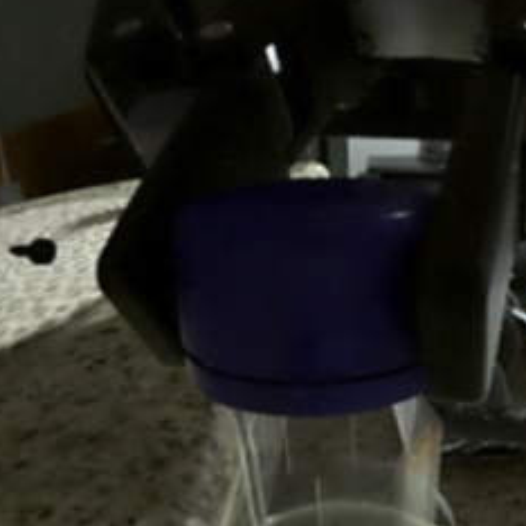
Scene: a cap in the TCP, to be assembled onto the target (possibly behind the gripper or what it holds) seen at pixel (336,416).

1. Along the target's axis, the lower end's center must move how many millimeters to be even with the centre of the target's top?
7.1 mm
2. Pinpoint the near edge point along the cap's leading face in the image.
x=319, y=417
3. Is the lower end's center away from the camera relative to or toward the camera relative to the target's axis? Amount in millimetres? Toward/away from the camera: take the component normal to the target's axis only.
Away, 2.7 mm
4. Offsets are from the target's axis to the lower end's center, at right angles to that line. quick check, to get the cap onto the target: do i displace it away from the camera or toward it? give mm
toward the camera, 2.7 mm
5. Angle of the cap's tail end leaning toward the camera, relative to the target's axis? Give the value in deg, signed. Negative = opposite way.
-3
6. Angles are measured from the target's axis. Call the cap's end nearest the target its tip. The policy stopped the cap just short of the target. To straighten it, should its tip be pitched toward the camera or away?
Its tip should be pitched away from the camera.
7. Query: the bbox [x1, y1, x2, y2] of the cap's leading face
[188, 312, 448, 417]
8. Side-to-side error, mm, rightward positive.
-1.8 mm
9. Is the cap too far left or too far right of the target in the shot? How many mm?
Left, 1.8 mm
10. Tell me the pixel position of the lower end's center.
x=318, y=355
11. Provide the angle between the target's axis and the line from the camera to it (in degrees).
58 deg
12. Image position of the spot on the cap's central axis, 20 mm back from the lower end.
x=311, y=191
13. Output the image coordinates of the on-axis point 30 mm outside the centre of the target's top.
x=324, y=170
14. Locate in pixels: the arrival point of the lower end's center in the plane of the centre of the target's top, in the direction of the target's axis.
x=321, y=406
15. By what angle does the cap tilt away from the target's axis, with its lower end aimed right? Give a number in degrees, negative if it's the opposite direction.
-1
